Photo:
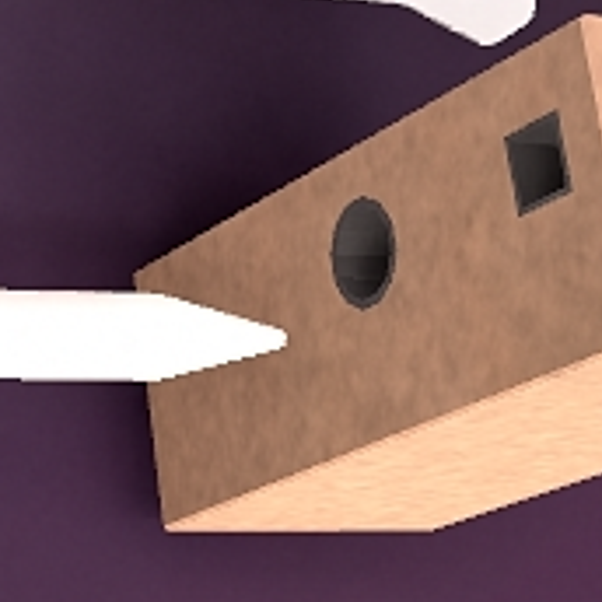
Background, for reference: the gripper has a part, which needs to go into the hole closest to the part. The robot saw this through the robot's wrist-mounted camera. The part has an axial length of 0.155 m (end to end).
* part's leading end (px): (284,338)
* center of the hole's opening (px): (363,252)
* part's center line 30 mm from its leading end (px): (26,334)
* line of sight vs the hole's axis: 55°
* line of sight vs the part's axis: 57°
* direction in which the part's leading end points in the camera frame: [0.90, 0.07, 0.42]
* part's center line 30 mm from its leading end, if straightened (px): (28,329)
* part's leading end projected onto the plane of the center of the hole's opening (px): (364,341)
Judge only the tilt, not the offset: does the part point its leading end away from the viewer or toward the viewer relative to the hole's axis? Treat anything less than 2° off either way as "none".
none
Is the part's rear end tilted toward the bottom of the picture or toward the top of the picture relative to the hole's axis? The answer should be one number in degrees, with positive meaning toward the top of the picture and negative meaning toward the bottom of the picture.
-1
